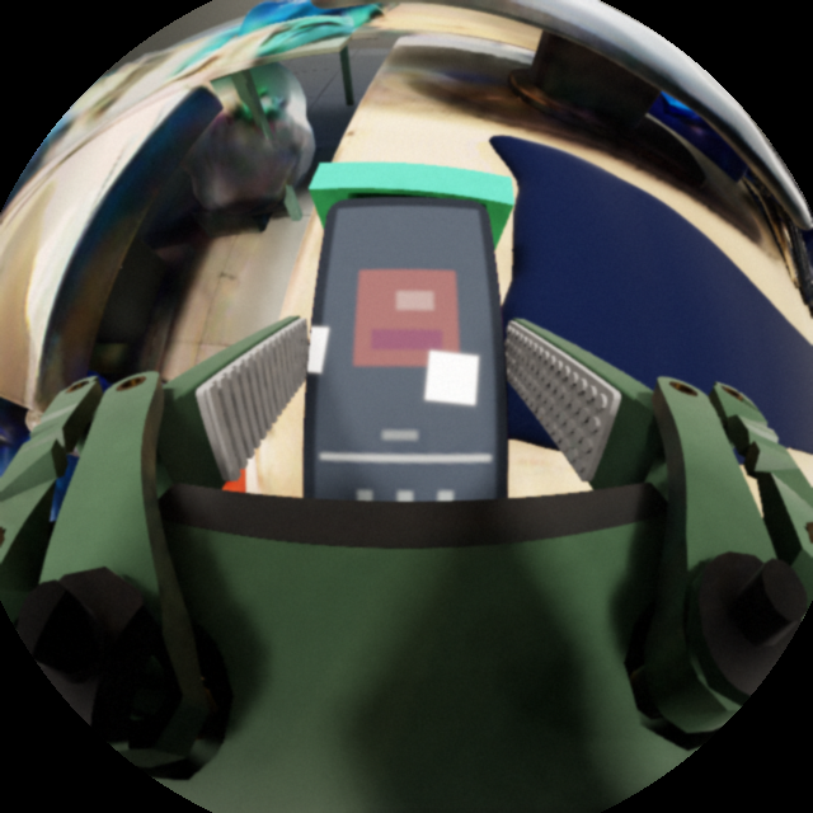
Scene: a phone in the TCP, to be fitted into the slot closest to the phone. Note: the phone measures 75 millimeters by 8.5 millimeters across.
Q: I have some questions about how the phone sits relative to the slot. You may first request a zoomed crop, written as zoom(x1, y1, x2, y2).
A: zoom(150, 0, 640, 490)
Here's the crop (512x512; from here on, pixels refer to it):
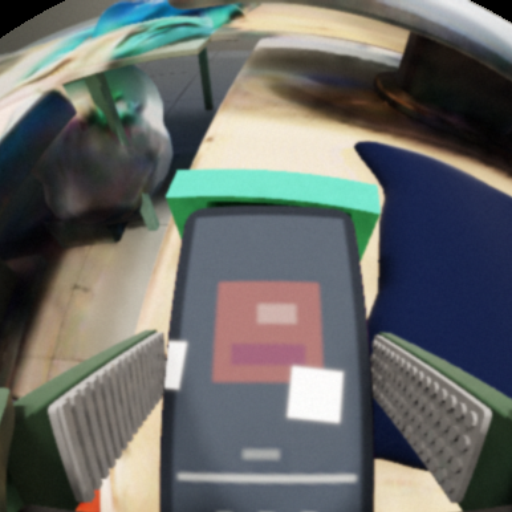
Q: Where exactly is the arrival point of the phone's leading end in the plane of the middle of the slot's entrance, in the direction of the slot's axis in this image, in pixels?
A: (275, 178)
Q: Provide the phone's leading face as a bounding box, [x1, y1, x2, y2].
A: [195, 206, 344, 219]
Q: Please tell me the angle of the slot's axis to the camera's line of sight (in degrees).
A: 45
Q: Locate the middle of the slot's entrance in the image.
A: (278, 212)
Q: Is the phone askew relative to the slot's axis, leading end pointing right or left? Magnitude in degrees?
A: 6° left
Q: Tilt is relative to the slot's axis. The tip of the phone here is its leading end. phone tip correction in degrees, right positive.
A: 6
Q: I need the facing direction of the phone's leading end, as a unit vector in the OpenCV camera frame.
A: [0.01, -0.99, 0.13]
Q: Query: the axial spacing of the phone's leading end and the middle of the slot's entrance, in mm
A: 24.2
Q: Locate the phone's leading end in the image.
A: (269, 209)
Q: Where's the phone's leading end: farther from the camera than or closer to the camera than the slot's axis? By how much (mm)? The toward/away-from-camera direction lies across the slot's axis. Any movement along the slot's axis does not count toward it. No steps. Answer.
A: 25.0 mm closer
